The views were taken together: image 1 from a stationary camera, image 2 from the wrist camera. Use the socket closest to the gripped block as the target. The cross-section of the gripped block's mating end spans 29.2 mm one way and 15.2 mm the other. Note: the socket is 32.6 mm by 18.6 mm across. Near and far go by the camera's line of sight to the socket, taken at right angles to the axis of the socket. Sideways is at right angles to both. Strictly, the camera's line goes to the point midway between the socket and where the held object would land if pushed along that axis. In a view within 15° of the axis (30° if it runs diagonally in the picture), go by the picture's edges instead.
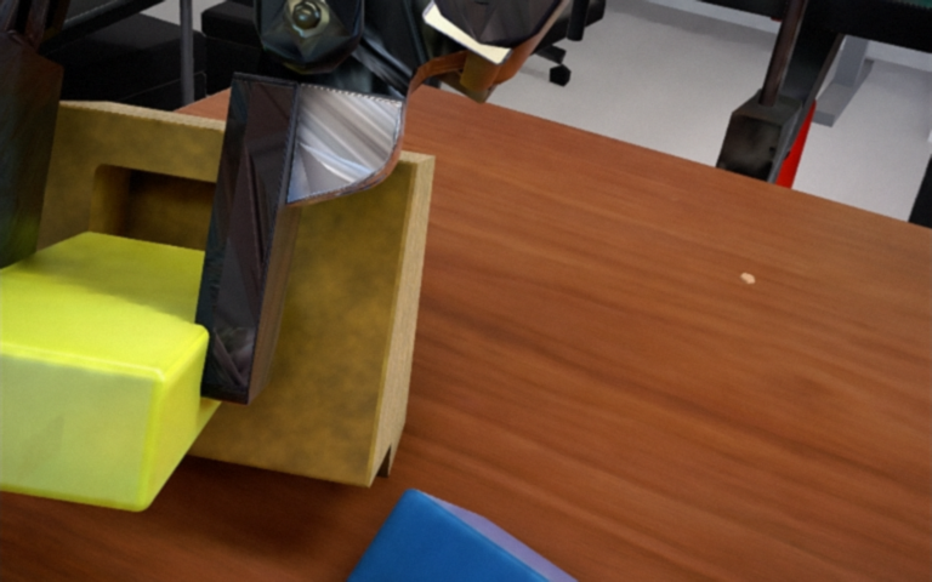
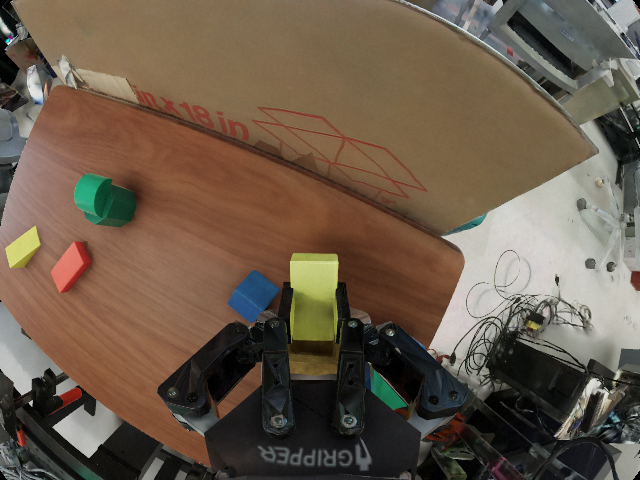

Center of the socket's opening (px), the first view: [189, 238]
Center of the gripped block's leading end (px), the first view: [171, 293]
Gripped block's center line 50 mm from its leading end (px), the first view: [42, 392]
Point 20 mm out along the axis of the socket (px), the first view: [137, 256]
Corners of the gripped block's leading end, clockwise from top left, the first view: [81, 228], [273, 261], [259, 355], [71, 324]
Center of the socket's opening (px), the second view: [312, 346]
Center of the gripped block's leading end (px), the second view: [313, 334]
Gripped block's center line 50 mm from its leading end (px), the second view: [314, 271]
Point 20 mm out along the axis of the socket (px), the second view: [316, 324]
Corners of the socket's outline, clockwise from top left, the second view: [290, 336], [334, 340], [336, 357], [288, 353]
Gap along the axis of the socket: 4.7 mm
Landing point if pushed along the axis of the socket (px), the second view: [313, 339]
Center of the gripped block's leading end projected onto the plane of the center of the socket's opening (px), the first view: [182, 287]
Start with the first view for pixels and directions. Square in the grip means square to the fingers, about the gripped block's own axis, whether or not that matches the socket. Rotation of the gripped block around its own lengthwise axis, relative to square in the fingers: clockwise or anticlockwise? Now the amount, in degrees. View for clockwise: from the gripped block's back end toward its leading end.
0 deg
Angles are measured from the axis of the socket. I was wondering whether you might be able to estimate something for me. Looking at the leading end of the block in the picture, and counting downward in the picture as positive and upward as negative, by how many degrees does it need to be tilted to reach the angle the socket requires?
+4°
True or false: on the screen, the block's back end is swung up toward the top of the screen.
False
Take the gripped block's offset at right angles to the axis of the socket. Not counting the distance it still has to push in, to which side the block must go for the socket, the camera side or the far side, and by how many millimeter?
To the camera side, 4.3 mm.
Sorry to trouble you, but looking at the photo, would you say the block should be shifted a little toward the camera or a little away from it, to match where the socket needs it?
toward
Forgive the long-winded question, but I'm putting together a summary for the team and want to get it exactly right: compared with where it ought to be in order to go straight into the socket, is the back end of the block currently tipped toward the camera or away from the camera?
Toward
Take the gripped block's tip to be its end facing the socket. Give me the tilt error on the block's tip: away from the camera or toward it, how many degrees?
Away from the camera, 5°
